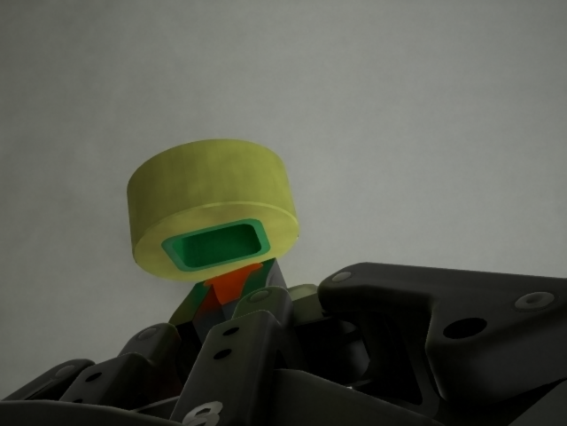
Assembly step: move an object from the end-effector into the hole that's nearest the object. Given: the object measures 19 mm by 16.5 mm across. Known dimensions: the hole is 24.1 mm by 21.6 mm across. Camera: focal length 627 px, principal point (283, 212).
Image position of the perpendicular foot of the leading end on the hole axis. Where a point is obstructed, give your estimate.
(223, 277)
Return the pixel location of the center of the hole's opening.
(218, 246)
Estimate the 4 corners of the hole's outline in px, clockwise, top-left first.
(168, 241), (251, 221), (263, 251), (188, 269)
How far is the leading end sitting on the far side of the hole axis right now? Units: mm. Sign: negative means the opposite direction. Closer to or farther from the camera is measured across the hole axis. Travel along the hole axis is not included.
-2
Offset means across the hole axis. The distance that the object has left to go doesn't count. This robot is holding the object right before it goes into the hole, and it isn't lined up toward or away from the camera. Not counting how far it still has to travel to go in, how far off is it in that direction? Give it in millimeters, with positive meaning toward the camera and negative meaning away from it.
+2 mm
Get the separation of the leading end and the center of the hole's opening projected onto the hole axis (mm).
10 mm
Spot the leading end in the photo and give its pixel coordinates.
(236, 272)
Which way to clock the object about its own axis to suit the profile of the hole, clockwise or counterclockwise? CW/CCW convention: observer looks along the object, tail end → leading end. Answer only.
clockwise
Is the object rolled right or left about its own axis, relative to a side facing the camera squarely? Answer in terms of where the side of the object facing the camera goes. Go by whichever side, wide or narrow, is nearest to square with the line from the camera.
left
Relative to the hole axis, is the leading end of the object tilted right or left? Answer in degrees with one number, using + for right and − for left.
-6.8
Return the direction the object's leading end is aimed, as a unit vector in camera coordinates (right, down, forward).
[-0.30, -0.92, 0.23]
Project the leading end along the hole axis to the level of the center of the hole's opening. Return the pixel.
(231, 241)
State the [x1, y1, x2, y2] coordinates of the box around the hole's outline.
[168, 221, 263, 269]
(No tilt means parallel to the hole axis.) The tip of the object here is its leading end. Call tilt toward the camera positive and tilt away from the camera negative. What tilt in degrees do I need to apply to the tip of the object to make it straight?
-13.7°
